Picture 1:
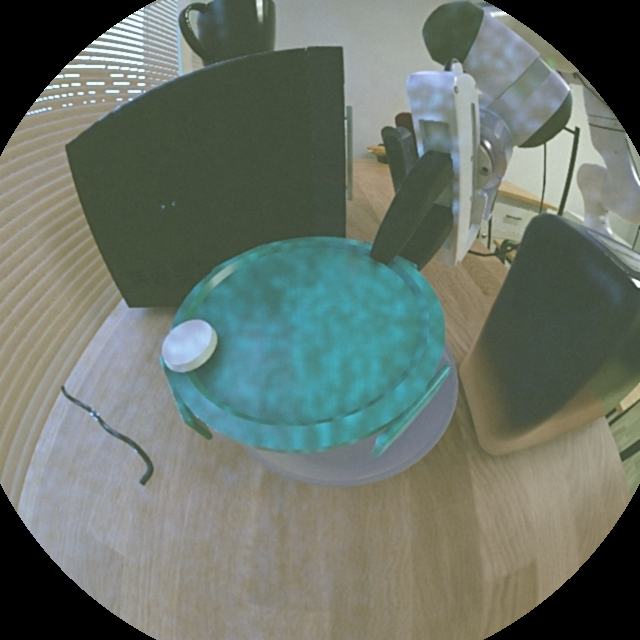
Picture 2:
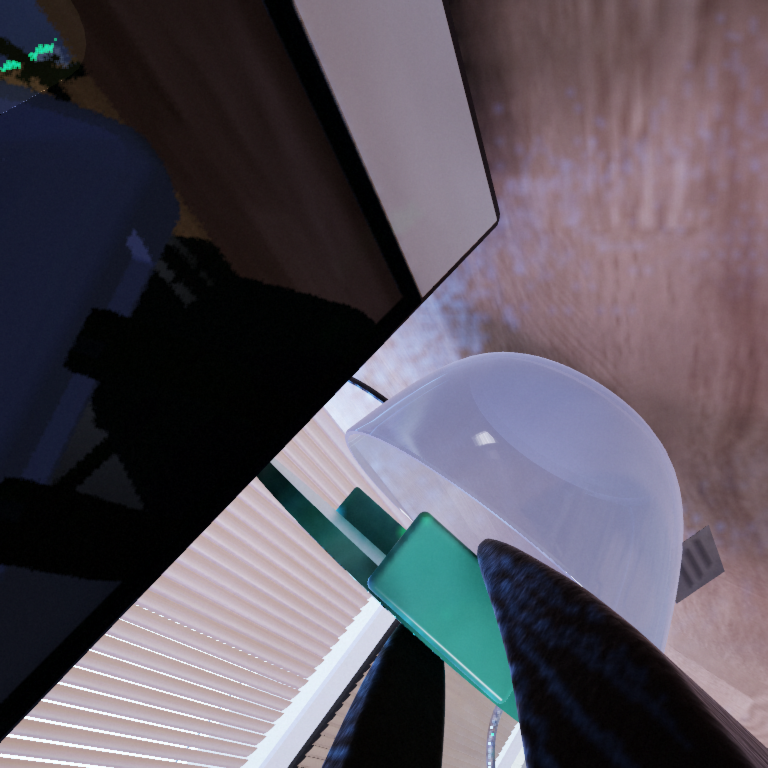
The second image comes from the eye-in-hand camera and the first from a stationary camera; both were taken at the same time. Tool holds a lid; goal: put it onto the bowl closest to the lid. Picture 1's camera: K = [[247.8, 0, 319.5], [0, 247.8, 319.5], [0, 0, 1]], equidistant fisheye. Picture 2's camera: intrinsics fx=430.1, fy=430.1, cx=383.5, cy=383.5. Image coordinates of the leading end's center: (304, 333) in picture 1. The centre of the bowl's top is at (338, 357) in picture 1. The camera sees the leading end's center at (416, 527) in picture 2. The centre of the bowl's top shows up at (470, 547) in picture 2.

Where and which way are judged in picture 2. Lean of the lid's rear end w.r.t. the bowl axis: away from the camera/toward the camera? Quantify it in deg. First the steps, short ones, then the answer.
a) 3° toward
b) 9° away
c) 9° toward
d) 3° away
If it were straight, the lid would be seen about 83° from end-on
It's seen about 86° from end-on
Its rear end leans 86 - 83 = 3° away from the camera, so its leading end points toward the camera
=> d
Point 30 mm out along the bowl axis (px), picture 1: (338, 318)
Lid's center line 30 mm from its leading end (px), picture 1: (297, 292)
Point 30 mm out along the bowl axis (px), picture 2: (425, 610)
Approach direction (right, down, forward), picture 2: [0.65, -0.70, 0.31]
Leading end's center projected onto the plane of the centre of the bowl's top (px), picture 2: (428, 512)
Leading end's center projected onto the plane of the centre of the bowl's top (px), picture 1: (305, 343)
